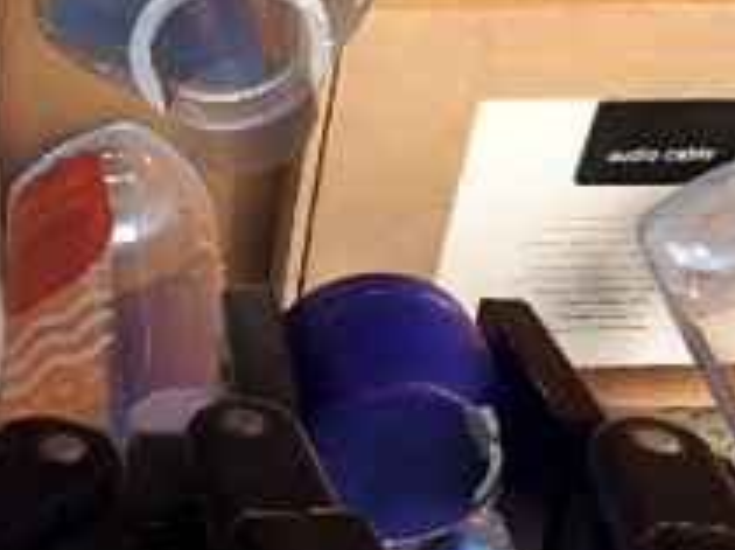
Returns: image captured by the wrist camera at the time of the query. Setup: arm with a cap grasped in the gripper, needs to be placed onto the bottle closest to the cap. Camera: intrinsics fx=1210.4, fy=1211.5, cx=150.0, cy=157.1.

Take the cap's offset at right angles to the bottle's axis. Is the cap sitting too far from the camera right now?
Yes

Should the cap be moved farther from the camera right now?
No

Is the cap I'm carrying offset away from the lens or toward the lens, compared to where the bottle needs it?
It's offset away from the lens.

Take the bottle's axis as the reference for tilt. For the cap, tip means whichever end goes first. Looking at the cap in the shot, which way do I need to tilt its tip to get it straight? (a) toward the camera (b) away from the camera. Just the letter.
a

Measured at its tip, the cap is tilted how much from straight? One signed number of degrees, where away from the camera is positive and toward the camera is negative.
+8.9°

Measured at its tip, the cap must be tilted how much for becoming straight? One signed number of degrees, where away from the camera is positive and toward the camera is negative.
-8.9°

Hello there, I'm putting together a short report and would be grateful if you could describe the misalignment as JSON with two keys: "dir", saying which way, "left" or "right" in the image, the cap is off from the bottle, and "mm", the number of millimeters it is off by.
{"dir": "right", "mm": 10.2}

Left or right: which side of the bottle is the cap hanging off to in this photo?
right
